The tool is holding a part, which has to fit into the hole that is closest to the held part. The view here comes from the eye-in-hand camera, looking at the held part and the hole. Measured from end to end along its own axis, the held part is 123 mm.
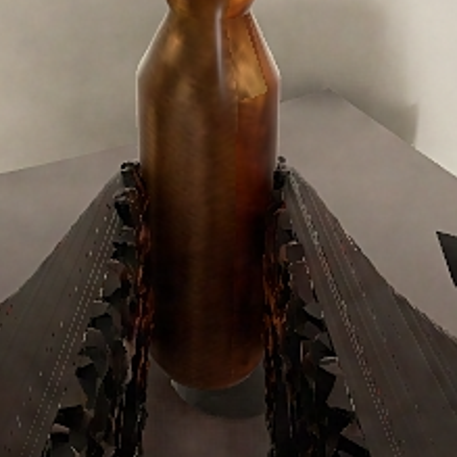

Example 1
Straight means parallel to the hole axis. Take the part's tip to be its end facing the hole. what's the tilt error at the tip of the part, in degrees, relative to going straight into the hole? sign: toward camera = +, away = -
+6°
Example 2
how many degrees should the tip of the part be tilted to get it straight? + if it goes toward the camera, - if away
-6°
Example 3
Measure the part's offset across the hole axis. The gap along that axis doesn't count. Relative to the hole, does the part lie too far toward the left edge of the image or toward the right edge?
It lies too far toward the left edge.
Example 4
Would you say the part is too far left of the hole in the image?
Yes
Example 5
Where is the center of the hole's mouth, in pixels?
(232, 370)
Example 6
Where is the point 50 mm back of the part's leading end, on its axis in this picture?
(210, 36)
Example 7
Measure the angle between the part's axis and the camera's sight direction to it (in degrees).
46°
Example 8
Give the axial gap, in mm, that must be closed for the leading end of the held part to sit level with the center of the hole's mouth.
3.7 mm
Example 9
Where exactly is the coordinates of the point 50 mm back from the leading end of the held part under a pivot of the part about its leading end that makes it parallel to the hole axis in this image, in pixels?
(208, 55)
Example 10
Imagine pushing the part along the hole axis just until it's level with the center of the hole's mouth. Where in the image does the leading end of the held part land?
(206, 370)
